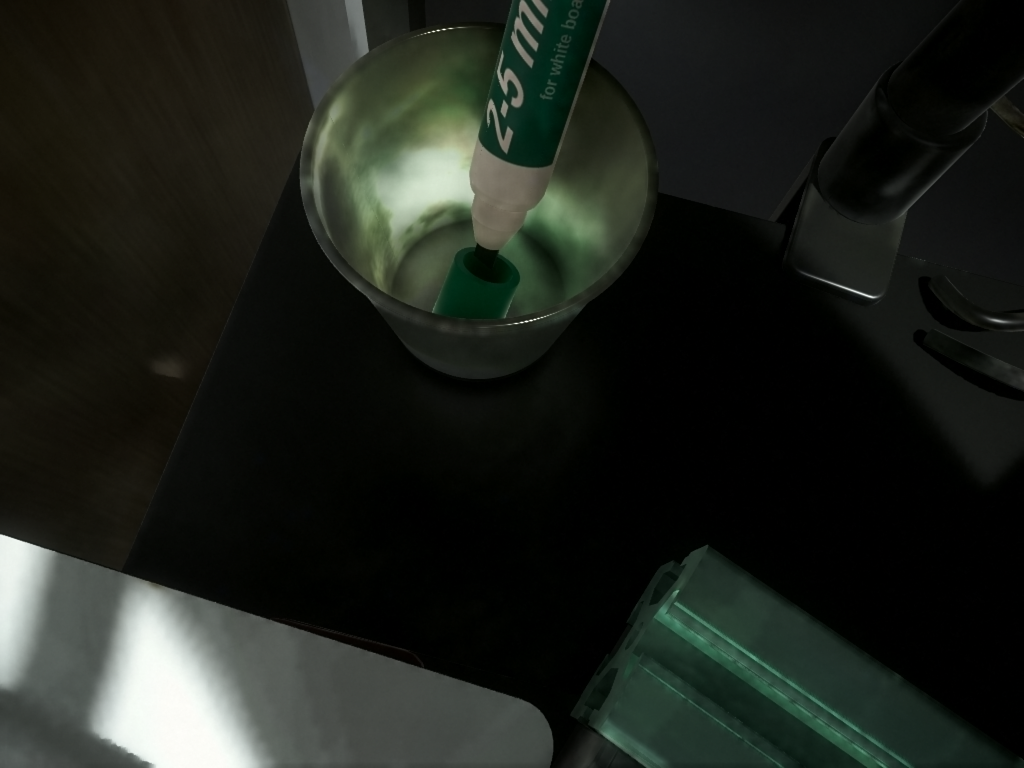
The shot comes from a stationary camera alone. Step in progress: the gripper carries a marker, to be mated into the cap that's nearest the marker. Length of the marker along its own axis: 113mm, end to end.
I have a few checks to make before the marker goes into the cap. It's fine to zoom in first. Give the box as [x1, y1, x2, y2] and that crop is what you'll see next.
[400, 160, 590, 350]
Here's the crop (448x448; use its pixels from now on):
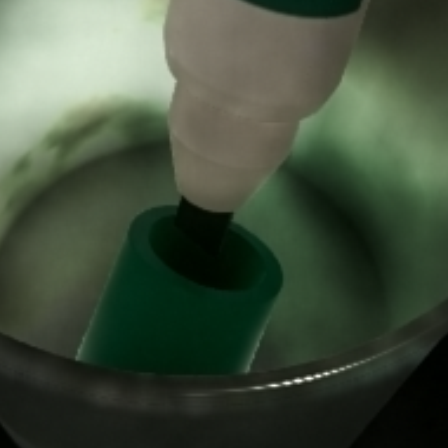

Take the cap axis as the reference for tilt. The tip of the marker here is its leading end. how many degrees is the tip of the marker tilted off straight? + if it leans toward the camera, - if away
-5°

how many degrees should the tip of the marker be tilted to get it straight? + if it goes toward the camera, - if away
+5°

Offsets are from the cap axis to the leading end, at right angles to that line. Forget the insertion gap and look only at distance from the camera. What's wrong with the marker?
Too close to the camera.

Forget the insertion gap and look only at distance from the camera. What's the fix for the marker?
Move it away from the camera.
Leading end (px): (202, 246)
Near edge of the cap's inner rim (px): (195, 283)
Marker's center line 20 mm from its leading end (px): (254, 72)
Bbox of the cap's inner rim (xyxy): [148, 215, 265, 291]
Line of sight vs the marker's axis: 55°
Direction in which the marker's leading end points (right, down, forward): [-0.26, 0.68, 0.68]
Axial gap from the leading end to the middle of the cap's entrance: 1.5 mm
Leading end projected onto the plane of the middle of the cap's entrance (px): (197, 258)
